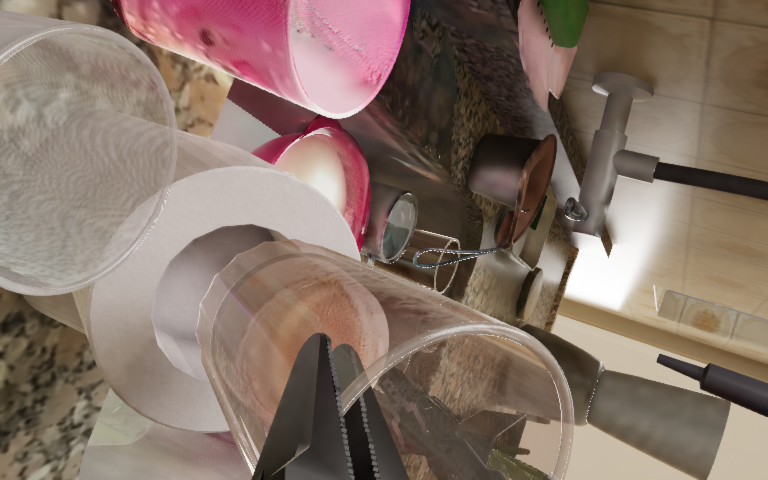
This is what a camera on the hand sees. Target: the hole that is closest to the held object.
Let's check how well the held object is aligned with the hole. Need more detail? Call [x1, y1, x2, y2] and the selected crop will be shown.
[50, 20, 510, 480]
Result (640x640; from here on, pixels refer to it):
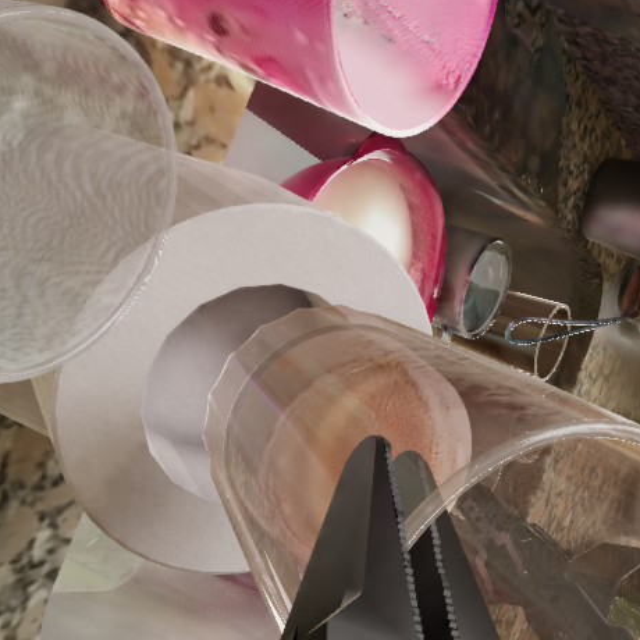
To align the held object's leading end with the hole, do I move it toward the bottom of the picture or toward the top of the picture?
Down
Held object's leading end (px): (315, 413)
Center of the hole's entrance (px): (261, 397)
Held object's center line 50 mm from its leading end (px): (418, 512)
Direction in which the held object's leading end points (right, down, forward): [-0.48, -0.26, 0.84]
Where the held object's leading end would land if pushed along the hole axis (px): (261, 358)
